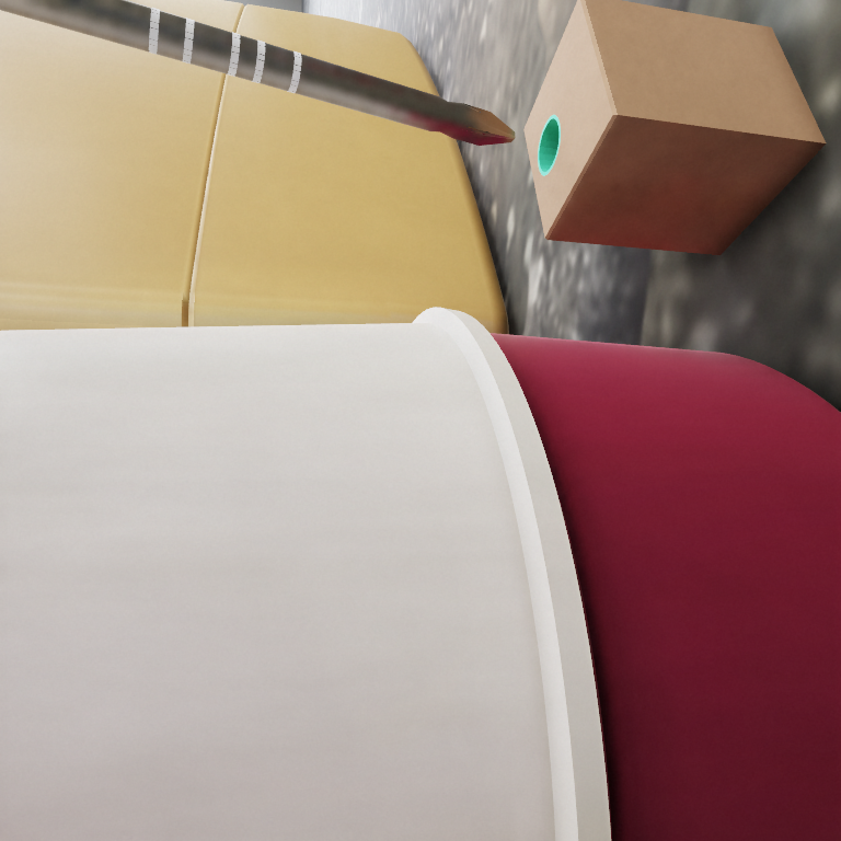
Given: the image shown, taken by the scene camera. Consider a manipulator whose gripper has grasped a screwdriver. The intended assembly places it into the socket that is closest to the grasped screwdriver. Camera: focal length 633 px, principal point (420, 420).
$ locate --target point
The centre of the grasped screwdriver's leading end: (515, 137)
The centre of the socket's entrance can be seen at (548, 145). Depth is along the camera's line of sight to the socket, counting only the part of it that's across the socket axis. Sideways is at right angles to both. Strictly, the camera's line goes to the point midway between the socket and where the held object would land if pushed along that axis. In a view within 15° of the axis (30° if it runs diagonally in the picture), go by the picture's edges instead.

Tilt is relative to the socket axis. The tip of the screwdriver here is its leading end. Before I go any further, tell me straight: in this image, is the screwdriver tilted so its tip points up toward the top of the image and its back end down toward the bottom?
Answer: No

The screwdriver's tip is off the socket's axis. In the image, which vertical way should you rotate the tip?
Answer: Up

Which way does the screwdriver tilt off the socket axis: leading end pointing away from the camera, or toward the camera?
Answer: Away
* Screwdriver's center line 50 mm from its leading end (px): (261, 63)
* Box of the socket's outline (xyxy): [539, 118, 559, 172]
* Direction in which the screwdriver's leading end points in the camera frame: [0.91, 0.07, 0.41]
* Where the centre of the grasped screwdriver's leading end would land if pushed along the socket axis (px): (547, 142)
